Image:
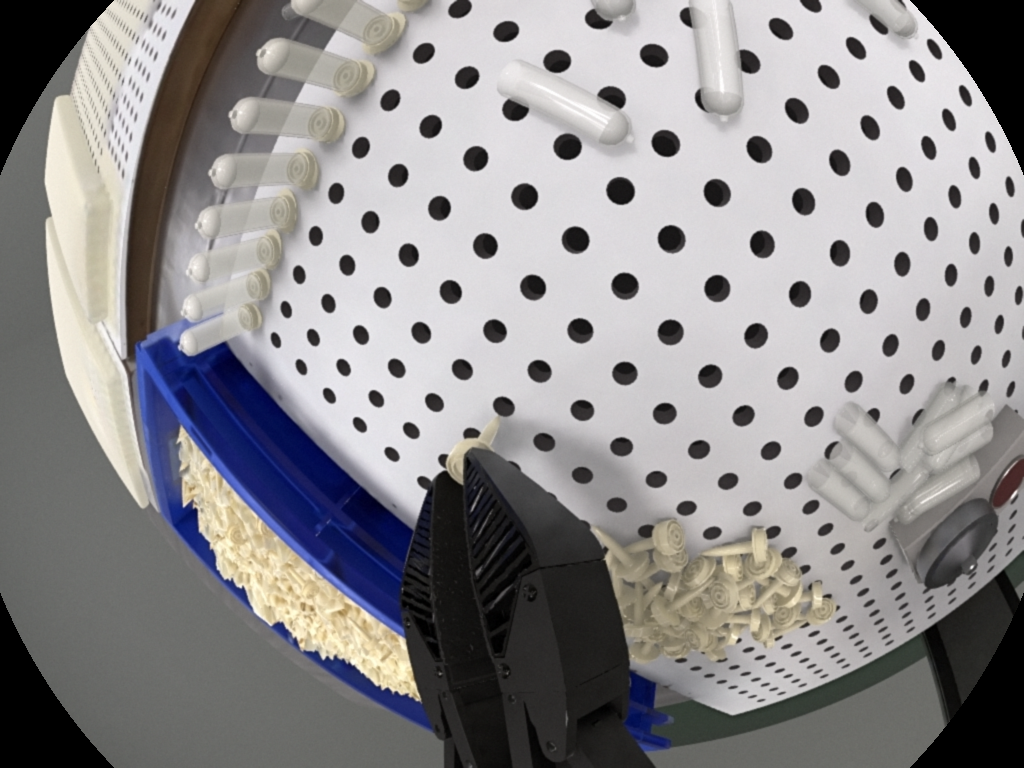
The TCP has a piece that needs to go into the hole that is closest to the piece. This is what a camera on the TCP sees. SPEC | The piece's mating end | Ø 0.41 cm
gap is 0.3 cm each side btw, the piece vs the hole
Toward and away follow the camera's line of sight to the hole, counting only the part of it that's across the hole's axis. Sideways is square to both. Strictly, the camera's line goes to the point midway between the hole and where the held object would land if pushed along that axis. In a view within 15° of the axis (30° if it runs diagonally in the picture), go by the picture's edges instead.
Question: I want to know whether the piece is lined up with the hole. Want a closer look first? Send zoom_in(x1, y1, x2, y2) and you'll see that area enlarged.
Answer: zoom_in(440, 380, 540, 480)
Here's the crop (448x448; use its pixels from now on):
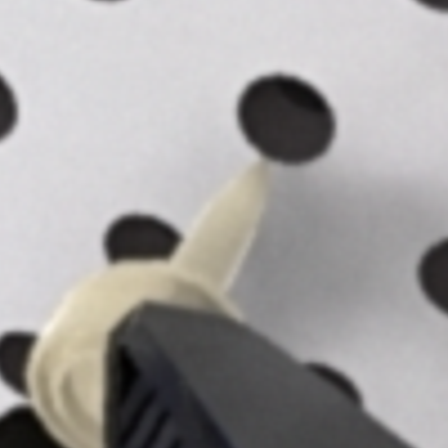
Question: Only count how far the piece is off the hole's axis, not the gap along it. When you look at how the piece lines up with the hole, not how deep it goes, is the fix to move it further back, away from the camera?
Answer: No
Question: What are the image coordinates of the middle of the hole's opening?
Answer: [285, 119]
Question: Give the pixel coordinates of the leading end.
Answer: [269, 155]
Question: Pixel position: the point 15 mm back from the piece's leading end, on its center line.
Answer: [217, 243]
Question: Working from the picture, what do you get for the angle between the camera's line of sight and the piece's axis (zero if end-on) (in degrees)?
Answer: 38°
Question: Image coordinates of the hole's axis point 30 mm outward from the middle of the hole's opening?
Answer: [178, 287]
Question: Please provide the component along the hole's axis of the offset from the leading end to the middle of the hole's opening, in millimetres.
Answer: 2.8 mm
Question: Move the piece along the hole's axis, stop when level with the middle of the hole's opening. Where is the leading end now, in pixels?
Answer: [277, 141]
